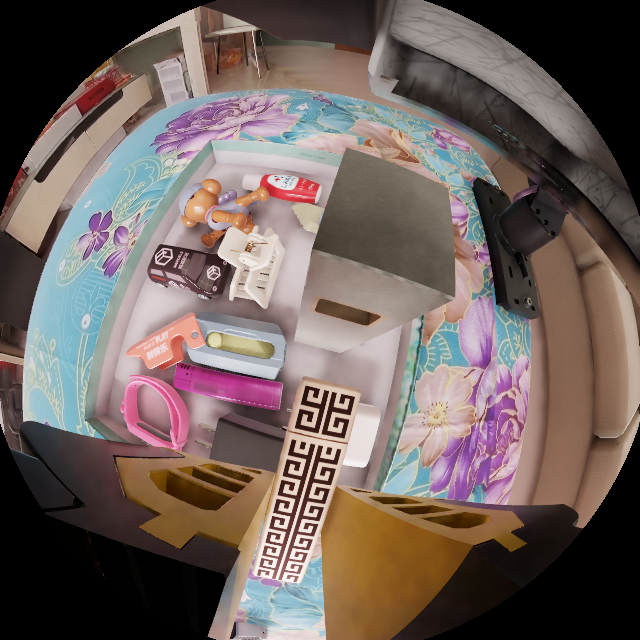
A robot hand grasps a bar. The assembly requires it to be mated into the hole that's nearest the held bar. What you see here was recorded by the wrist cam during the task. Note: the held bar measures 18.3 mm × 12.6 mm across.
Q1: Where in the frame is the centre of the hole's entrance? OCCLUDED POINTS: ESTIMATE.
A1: (346, 313)
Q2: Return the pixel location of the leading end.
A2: (330, 382)
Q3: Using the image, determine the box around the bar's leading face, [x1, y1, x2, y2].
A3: [302, 375, 363, 389]
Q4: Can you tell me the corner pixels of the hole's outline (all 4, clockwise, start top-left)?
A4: (319, 297), (382, 316), (367, 326), (314, 311)
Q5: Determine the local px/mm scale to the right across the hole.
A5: 2.9
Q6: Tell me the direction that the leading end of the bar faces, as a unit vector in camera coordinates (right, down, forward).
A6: [0.24, -0.94, 0.25]
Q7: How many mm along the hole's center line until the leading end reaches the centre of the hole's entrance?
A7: 24 mm
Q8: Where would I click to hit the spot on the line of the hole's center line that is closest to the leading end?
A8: (330, 382)
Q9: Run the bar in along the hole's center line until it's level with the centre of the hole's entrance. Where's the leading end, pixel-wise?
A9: (347, 310)
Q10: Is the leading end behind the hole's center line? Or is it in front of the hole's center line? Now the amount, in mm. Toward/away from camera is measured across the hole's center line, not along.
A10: 4 mm in front
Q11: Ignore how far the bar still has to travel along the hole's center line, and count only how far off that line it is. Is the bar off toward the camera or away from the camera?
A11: toward the camera
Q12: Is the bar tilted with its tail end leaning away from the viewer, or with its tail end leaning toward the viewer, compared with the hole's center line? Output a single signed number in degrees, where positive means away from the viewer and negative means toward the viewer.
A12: 0.5
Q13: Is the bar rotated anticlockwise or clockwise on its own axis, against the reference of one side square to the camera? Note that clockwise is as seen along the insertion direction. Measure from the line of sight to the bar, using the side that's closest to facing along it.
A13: clockwise
